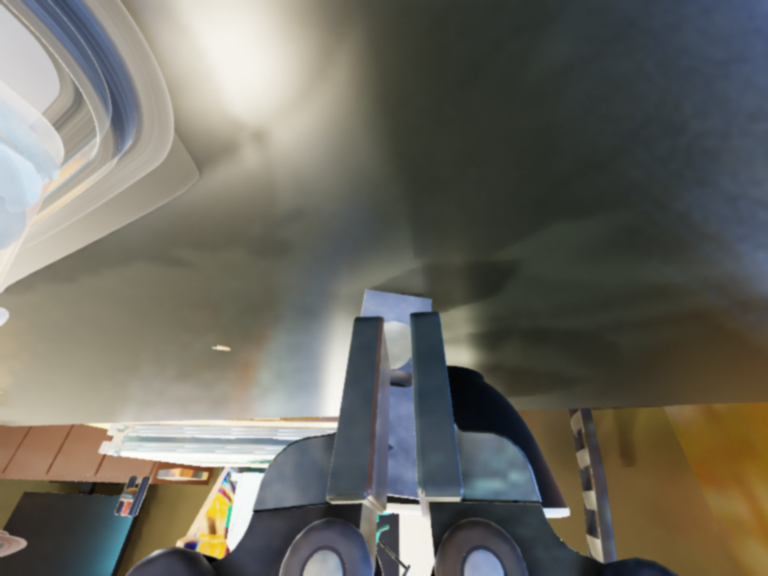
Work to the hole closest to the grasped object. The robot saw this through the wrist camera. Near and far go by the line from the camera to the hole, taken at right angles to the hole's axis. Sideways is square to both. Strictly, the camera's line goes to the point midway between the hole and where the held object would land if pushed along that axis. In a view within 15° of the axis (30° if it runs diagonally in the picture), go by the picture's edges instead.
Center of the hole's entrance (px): (391, 377)
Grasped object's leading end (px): (389, 368)
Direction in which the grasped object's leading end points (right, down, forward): [-0.04, 0.70, 0.72]
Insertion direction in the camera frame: [-0.10, 0.55, 0.83]
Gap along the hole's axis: 7.7 mm
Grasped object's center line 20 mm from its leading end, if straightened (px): (399, 338)
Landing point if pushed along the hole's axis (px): (386, 376)
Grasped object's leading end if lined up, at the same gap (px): (395, 369)
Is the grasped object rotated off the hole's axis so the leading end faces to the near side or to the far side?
Near side
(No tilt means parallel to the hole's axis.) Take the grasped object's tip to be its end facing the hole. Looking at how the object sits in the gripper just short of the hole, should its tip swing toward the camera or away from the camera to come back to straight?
Its tip should swing 9° away from the camera.
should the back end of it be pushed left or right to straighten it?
right
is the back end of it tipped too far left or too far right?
left
